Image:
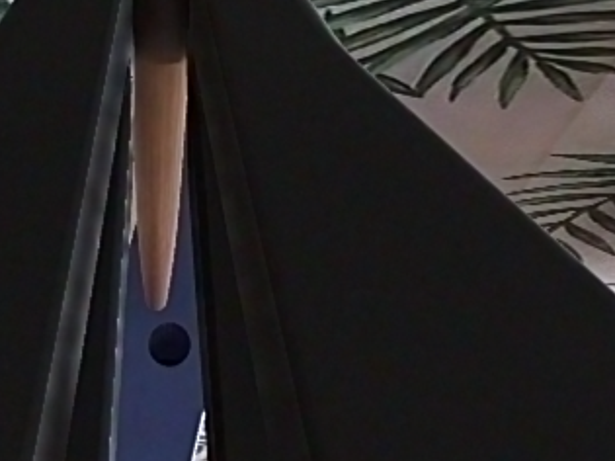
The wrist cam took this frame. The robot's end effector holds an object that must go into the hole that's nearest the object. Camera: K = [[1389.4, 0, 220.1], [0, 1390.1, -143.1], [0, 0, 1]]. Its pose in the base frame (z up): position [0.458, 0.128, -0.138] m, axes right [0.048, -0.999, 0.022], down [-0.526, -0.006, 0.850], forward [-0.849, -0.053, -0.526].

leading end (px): [156, 300]
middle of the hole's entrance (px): [169, 344]
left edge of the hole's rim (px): [148, 344]
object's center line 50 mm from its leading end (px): [156, 239]
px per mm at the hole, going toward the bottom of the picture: 6.0
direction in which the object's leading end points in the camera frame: [-0.04, 0.46, 0.89]
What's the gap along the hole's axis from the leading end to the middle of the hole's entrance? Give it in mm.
Hard to tell when looking along the axis: roughly 0 to 14 mm. A side view would help.
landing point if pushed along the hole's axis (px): [155, 308]
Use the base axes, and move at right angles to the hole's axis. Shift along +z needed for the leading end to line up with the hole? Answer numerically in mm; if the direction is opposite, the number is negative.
6.2
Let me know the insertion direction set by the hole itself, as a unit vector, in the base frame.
[-1.00, 0.00, 0.00]
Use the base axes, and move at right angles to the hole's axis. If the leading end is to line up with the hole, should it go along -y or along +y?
-y
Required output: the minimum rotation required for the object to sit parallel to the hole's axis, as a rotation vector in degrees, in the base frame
[0, 5, 0]
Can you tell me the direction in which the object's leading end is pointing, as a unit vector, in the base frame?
[-1.00, -0.01, -0.08]
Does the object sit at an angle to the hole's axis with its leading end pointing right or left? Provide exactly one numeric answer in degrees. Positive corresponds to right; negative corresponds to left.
0.3
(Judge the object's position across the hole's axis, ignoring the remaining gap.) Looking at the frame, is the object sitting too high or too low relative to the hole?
Too high
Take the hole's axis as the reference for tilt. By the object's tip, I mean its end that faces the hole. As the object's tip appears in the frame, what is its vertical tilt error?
Tip tilted up
